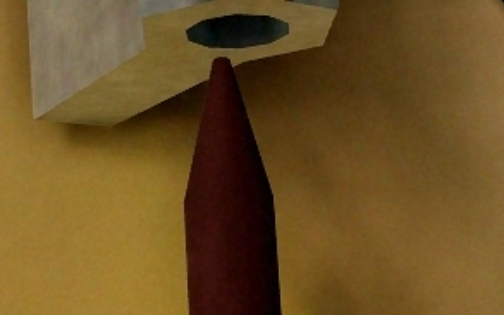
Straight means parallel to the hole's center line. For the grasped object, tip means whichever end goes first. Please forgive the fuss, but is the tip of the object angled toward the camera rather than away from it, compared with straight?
No

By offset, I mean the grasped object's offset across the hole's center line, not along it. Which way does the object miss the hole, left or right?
left

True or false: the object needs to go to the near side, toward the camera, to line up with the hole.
False
